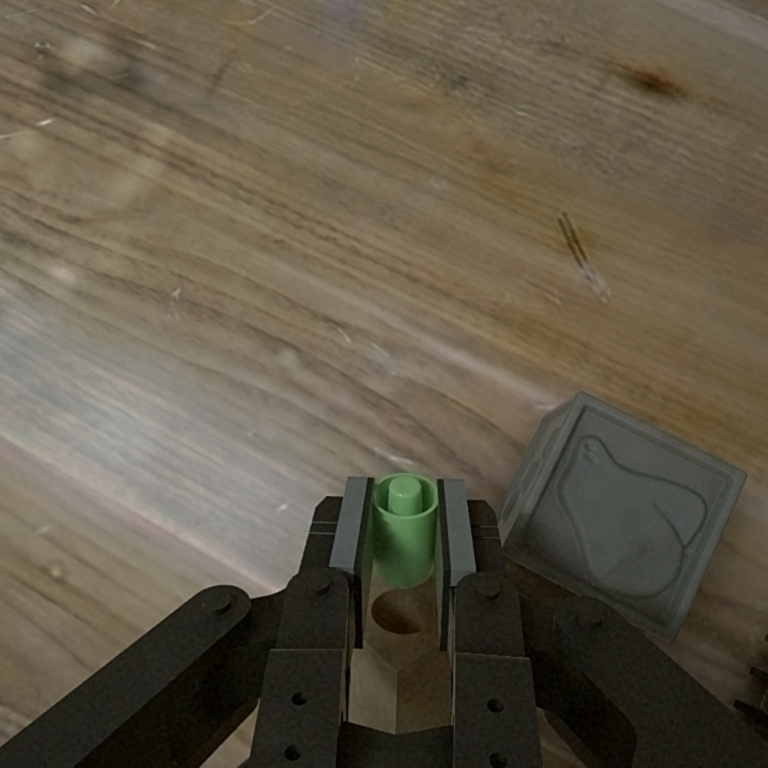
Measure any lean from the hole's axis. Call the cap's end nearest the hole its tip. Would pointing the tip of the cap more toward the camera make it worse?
No

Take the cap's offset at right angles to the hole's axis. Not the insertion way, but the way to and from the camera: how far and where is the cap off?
1.6 mm too close to the camera

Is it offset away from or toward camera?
Toward

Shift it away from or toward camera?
Away
